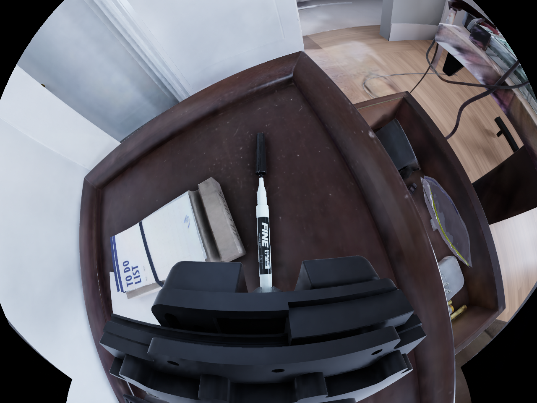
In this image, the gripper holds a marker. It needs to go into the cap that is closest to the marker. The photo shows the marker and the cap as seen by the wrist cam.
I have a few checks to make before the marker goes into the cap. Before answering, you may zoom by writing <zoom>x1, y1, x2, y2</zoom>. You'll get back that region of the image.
<zoom>210, 130, 310, 230</zoom>
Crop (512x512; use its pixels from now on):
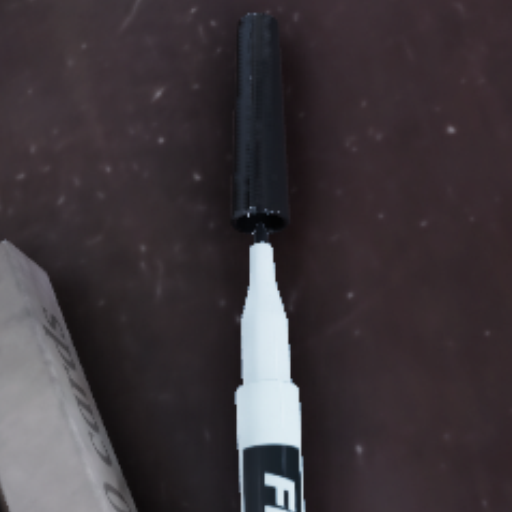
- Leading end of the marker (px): (260, 222)
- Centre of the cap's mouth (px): (259, 223)
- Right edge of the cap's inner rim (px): (283, 223)
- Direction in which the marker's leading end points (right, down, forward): [-0.05, -0.93, 0.35]
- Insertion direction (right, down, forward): [-0.03, -0.96, 0.28]

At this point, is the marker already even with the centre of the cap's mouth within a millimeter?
Yes
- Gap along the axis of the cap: 1 mm
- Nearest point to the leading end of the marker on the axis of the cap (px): (260, 226)
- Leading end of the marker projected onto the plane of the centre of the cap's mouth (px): (260, 219)

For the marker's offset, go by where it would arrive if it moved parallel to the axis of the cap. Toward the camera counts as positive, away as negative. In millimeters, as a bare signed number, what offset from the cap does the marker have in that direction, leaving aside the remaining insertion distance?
2

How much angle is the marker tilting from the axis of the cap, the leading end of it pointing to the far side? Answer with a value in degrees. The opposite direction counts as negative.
4.3

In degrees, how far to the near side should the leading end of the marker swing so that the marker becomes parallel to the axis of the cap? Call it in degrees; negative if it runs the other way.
4.3

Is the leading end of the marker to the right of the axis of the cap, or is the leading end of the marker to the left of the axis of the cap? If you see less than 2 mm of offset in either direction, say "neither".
neither
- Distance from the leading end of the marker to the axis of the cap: 2 mm
